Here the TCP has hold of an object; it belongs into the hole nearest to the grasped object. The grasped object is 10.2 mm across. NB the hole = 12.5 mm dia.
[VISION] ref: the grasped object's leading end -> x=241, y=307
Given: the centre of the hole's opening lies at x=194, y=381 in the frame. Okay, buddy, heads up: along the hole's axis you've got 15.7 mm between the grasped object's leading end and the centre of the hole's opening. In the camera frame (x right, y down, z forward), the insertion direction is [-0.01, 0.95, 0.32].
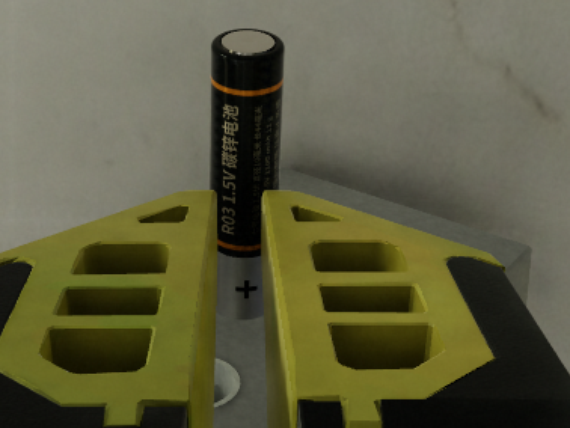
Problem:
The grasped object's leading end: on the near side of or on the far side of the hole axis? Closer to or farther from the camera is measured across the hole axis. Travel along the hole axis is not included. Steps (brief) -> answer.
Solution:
Leading end at x=241, y=307, hole at x=194, y=381
Gap along the axis ≈ 15.7 mm
Pushed straight in, it lands at x=240, y=394
Its miss has a component of 12.9 px to the near side
Scale that way ≈ 3.91 px/mm
Offset = 12.9 / 3.91 = 3.3 mm
So: Near side
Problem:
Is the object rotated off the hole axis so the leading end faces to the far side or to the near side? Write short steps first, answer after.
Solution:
Leading end at x=241, y=307
30 mm back along its center line: x=245, y=134
If it were straight, that would be at x=244, y=126
The difference has a component of 7.5 px to the near side
At about 2.92 px/mm, that's 7.5 / 2.92 = 2.6 mm
Its tail end leans asin(2.6 / 30) = 5° that way, so its leading end points to the far side
So: Far side
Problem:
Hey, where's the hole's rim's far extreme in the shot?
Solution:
x=195, y=358
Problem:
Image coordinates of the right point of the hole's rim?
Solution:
x=234, y=381
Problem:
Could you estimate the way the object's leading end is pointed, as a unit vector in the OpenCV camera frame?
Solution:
[-0.02, 0.92, 0.40]
